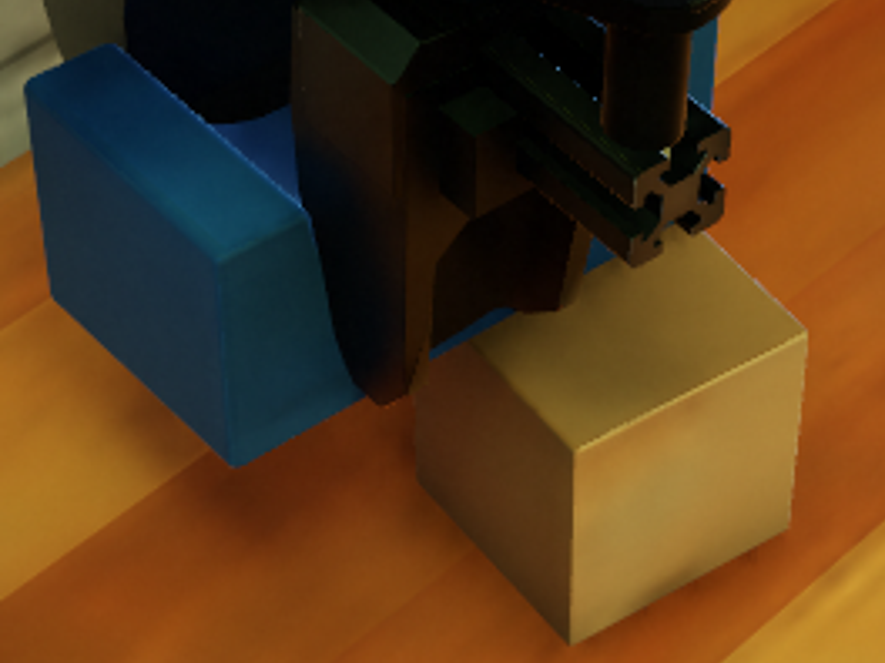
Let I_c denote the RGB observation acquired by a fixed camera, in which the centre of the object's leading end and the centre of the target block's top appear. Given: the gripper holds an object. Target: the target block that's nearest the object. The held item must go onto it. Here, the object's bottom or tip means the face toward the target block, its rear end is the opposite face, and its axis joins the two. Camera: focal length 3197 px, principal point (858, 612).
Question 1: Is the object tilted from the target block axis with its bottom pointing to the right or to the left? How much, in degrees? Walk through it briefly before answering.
Bottom at (387, 253)
10 mm back along its center line: (386, 178)
If it were straight, that would be at (384, 178)
The difference has a component of 1.9 px to the right
At about 10.36 px/mm, that's 1.9 / 10.36 = 0.2 mm
Its rear end leans asin(0.2 / 10) = 1° that way, so its bottom points to the left
Answer: Left, 1°
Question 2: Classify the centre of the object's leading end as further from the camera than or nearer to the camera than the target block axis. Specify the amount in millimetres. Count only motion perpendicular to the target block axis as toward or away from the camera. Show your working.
Bottom at (387, 253), target block at (608, 304)
Gap along the axis ≈ 2.8 mm
Pushed straight on, it lands at (387, 273)
Its miss has a component of 29.1 px further from the camera
Scale that way ≈ 6.97 px/mm
Offset = 29.1 / 6.97 = 4.2 mm
Answer: Further, 4.2 mm
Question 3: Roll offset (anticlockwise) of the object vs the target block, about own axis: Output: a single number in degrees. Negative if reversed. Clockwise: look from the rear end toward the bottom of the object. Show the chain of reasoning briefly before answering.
Across its bottom, its midline runs from (138, 386) to (613, 132)
Matched to the target block, that would run from (122, 370) to (629, 146)
So it's rolled about 5° anticlockwise
Answer: 5
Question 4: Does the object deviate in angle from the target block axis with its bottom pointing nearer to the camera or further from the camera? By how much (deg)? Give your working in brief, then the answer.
If it were straight, the object would be seen about 46° from end-on
It's seen about 47° from end-on
Its rear end leans 47 - 46 = 1° further from the camera, so its bottom points nearer to the camera
Answer: Nearer, 1°
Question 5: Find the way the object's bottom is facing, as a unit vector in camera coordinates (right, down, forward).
[-0.10, 0.65, 0.76]
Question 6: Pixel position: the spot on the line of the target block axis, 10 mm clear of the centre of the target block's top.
(611, 231)
